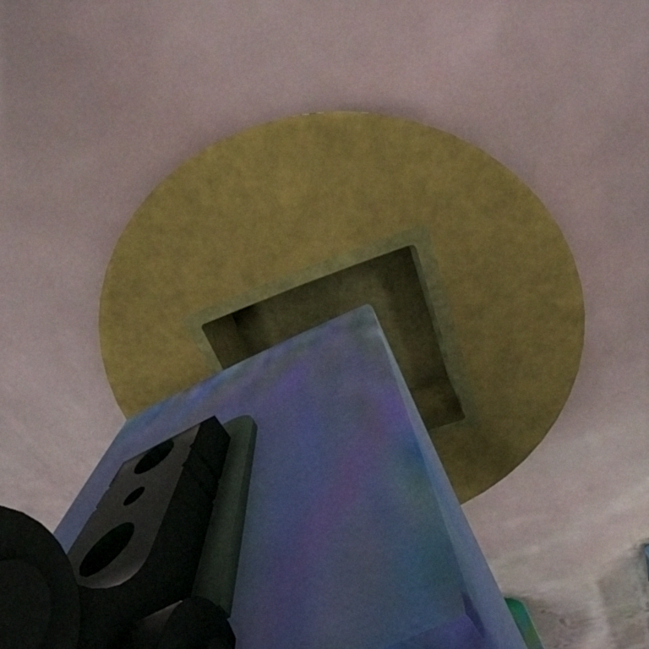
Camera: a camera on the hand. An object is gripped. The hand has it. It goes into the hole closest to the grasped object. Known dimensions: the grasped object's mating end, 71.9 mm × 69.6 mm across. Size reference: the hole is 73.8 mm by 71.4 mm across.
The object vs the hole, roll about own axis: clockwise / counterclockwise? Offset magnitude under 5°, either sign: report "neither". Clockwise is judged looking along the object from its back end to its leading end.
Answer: neither
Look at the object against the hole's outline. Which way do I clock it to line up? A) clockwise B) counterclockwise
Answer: A
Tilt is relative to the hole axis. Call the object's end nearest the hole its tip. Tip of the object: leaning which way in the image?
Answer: Left
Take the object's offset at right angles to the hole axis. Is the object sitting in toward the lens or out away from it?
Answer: out
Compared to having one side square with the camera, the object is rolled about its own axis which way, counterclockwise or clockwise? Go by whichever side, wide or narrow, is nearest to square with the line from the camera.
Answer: counterclockwise
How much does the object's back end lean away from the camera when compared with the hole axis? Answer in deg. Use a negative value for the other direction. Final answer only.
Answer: -8
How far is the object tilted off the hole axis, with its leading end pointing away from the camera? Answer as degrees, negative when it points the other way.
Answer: 8
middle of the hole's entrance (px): [337, 376]
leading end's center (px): [298, 462]
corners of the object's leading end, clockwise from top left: [115, 415], [369, 300], [459, 504], [243, 587]
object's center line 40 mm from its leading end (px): [295, 598]
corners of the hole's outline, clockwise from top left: [192, 322], [414, 243], [467, 423], [280, 473]
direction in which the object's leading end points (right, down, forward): [-0.04, -0.33, 0.94]
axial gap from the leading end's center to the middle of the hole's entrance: 33.6 mm
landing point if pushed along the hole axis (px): [306, 390]
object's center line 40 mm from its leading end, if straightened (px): [282, 617]
